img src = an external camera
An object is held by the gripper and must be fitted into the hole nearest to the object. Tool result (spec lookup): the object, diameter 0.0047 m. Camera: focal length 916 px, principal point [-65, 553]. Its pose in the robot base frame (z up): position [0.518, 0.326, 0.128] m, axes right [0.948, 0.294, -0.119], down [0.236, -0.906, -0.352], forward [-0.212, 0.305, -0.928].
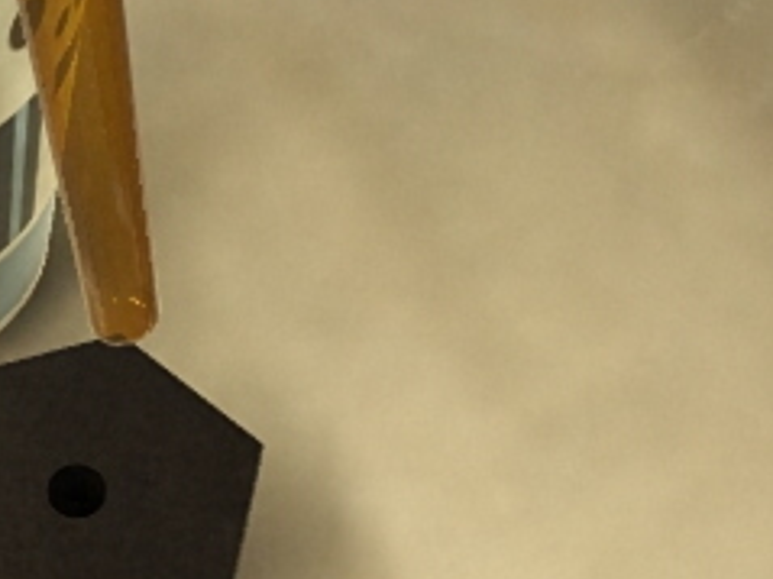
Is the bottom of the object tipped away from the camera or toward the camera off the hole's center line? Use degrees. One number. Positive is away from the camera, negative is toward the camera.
-4.8

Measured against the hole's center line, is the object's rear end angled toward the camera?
No

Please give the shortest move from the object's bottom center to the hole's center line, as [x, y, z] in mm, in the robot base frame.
[-2.7, 0.1, 0.0]
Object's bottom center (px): [125, 322]

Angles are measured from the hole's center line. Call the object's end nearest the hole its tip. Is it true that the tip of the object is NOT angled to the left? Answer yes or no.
yes
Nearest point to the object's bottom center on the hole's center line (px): [86, 314]
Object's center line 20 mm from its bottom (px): [79, 57]

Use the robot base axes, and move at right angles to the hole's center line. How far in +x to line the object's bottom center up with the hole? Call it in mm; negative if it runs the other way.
-2.7

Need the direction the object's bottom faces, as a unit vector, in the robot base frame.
[0.20, -0.05, -0.98]

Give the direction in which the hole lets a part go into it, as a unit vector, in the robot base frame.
[0.00, 0.00, -1.00]
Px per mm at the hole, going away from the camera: 9.3
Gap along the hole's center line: 29.1 mm
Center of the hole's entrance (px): [76, 490]
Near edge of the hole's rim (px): [74, 518]
